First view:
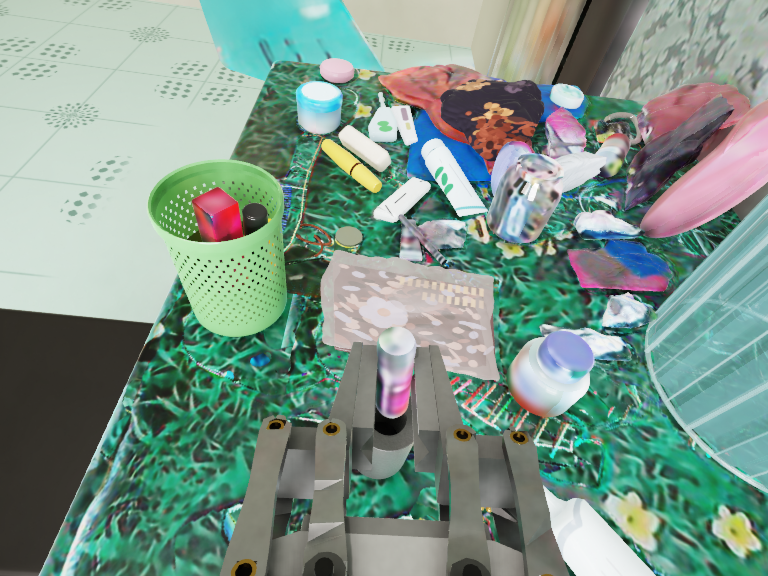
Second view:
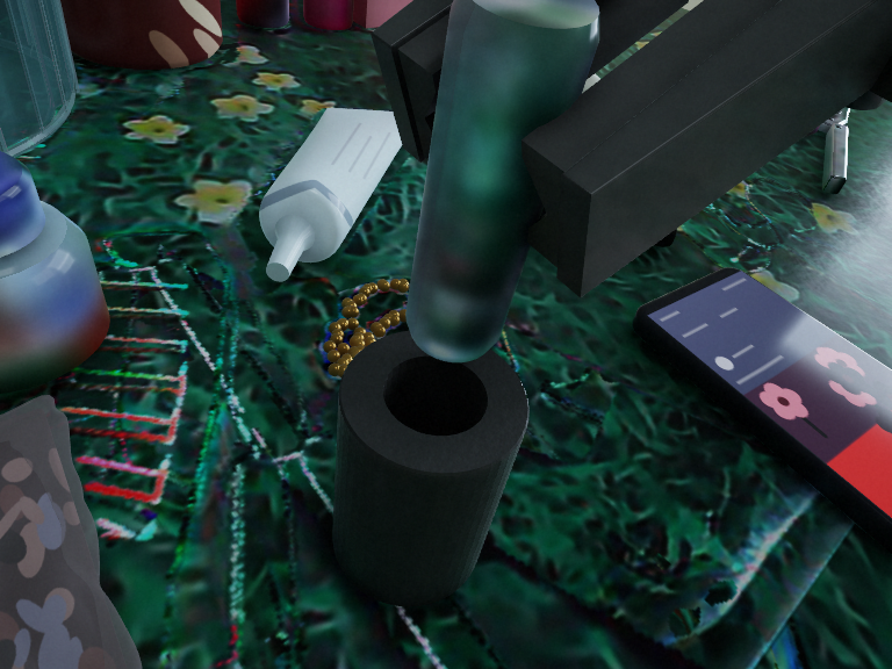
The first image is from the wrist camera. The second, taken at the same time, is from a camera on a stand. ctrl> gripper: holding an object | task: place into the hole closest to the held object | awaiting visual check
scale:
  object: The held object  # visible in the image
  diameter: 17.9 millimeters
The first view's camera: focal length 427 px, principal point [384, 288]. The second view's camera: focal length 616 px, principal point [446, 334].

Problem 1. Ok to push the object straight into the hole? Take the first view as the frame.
No. Tilt the object's back end 6.4° to the right and 3.0° toward the viewer, pivoting on its leading end. Then slide it straight in.
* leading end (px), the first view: [391, 404]
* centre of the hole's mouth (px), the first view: [388, 416]
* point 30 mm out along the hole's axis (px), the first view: [395, 395]
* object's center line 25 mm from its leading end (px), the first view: [393, 380]
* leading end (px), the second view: [452, 328]
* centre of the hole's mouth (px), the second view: [435, 393]
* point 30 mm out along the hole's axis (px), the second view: [459, 279]
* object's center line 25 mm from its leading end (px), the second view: [476, 225]
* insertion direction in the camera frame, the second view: [-0.15, 0.73, 0.67]
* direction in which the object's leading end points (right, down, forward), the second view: [-0.15, 0.64, 0.76]
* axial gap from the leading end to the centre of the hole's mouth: 18.3 mm
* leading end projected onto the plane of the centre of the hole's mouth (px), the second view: [438, 393]
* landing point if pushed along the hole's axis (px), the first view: [387, 417]
